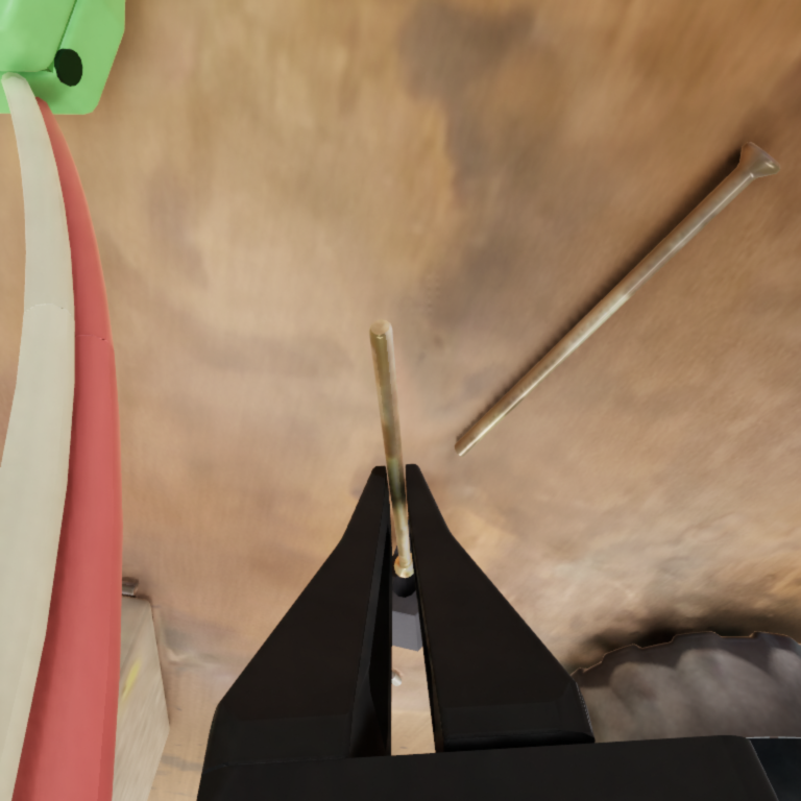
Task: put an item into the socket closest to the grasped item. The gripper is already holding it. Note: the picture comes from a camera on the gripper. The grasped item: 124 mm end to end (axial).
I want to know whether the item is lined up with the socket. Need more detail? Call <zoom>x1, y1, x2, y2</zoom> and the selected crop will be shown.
<zoom>330, 500, 480, 650</zoom>
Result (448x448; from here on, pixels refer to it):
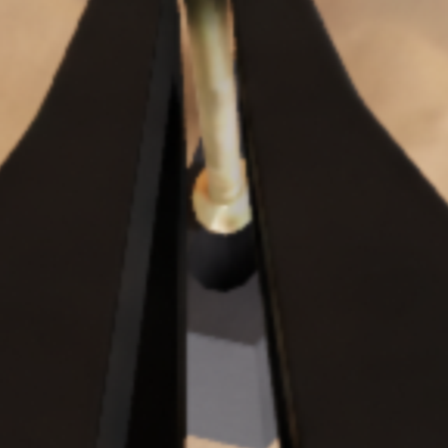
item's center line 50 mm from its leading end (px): [208, 26]
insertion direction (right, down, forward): [0.06, 0.75, 0.66]
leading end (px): [227, 198]
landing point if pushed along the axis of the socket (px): [229, 226]
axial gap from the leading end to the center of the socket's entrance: 6.4 mm
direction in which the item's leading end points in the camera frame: [0.04, 0.58, 0.81]

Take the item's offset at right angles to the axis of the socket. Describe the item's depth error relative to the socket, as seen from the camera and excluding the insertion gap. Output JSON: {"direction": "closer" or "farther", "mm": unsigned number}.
{"direction": "farther", "mm": 3.5}

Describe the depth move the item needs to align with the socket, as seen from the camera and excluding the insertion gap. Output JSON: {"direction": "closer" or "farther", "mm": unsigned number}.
{"direction": "closer", "mm": 3.5}
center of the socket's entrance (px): [225, 253]
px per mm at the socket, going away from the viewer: 7.6

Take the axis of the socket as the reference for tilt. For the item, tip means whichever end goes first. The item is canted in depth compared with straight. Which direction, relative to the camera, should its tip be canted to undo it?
Toward the camera

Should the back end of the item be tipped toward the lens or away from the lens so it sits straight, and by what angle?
Away from the lens, 13°
